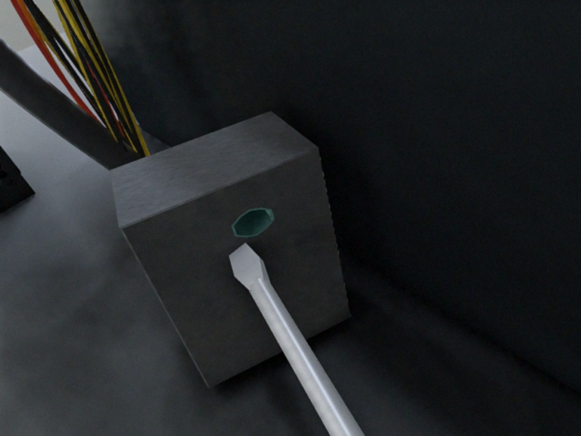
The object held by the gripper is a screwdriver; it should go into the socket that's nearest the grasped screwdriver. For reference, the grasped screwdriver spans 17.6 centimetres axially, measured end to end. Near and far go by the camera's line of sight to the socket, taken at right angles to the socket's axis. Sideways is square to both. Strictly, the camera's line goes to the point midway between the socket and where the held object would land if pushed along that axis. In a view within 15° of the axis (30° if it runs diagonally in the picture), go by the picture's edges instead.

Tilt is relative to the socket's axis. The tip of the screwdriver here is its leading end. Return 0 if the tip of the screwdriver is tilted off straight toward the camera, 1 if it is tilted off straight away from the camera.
0

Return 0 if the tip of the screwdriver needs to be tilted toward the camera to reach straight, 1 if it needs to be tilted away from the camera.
1

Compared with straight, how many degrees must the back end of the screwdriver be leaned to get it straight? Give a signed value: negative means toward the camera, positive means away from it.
-10°

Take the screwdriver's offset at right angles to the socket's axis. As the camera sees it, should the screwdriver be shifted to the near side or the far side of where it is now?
the near side

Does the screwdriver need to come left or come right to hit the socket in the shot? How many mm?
Right, 6.7 mm
